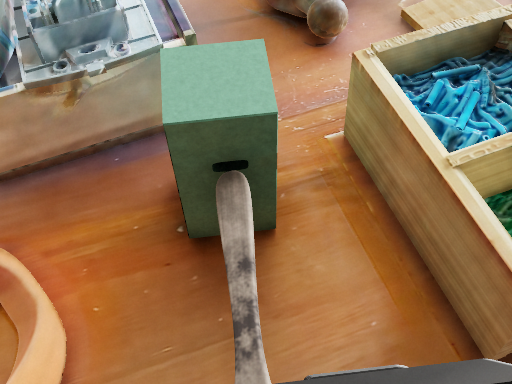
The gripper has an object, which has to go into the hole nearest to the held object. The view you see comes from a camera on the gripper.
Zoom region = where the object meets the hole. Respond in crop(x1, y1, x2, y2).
crop(150, 110, 320, 280)
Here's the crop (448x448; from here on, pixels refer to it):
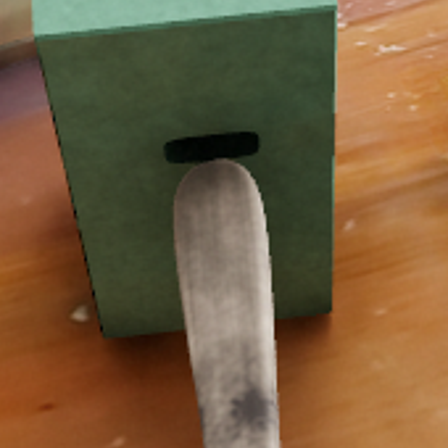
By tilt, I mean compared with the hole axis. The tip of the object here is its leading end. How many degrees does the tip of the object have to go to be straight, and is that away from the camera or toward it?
7°, toward the camera
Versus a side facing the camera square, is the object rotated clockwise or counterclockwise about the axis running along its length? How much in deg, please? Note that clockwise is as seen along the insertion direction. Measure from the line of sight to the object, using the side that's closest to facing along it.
counterclockwise, 10 degrees
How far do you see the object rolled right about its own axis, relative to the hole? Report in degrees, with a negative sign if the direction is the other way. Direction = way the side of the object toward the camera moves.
-10
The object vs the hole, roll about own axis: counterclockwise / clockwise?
counterclockwise
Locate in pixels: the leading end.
(213, 168)
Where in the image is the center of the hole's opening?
(212, 147)
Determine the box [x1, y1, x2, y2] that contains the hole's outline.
[164, 131, 259, 163]
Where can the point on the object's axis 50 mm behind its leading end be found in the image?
(240, 434)
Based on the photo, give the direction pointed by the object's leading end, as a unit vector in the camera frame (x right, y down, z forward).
[-0.10, -0.73, 0.68]
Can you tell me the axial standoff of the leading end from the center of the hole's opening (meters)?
0.004 m
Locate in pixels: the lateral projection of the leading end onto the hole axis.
(214, 168)
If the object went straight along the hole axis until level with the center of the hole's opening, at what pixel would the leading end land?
(211, 147)
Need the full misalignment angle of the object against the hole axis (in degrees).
7 degrees
